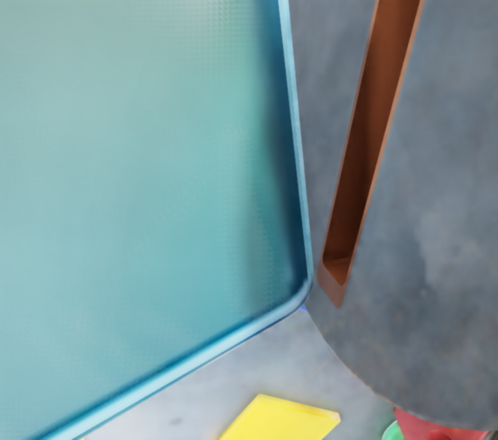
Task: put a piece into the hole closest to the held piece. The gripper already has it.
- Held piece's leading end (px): (290, 145)
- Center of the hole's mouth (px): (364, 138)
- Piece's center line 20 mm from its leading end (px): (192, 174)
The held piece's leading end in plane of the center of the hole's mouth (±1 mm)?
No
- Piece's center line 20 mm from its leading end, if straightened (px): (184, 140)
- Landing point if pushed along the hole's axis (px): (375, 148)
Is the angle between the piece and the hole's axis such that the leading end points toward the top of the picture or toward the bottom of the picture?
Up
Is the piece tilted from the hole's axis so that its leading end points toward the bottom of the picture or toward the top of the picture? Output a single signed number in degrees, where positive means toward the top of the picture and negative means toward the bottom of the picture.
17
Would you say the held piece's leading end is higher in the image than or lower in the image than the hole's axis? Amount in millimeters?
2.4 mm lower
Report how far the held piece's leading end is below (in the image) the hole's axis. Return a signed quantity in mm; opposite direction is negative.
2.4
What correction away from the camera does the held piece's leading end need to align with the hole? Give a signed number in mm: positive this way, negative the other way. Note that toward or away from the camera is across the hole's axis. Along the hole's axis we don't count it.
4.4
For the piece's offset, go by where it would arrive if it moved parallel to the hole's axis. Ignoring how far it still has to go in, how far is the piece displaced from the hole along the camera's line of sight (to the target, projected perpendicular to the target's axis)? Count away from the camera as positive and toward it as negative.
-4.4 mm
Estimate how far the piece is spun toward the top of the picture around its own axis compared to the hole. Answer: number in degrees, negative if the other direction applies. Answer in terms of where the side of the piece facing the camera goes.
1
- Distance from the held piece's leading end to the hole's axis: 4.9 mm
